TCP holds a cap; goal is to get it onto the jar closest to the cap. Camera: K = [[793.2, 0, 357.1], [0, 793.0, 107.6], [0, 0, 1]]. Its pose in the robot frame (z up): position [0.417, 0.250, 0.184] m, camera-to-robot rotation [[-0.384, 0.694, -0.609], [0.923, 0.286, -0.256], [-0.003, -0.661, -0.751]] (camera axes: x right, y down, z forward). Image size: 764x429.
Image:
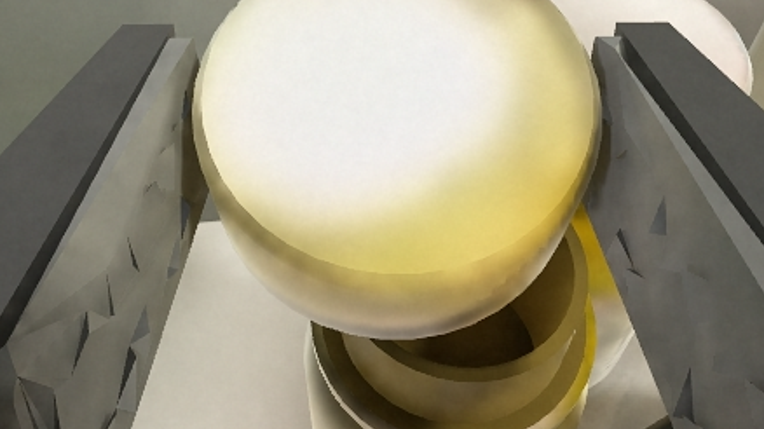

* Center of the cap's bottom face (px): (392, 165)
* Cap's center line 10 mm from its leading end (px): (395, 112)
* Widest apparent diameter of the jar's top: 256 px
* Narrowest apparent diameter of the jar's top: 218 px
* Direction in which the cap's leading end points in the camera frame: [0.02, 0.49, 0.87]
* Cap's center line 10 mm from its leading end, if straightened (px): (396, 91)
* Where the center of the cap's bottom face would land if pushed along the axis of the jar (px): (388, 253)
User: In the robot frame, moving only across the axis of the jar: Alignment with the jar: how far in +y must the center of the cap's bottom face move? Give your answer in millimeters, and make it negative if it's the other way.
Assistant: 7.4
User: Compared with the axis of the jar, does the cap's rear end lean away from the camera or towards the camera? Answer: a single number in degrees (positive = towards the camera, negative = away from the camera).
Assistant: 12
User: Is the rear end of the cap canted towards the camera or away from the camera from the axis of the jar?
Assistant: Towards
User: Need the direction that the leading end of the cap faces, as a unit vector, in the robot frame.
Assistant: [-0.20, -0.07, -0.98]
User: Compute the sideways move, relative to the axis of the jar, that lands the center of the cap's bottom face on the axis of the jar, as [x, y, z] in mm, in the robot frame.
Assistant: [-2.2, 7.4, 0.0]
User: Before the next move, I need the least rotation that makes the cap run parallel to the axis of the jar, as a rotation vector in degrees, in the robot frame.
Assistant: [4, -11, 0]
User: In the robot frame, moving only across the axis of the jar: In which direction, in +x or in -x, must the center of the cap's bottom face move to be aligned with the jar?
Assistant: -x
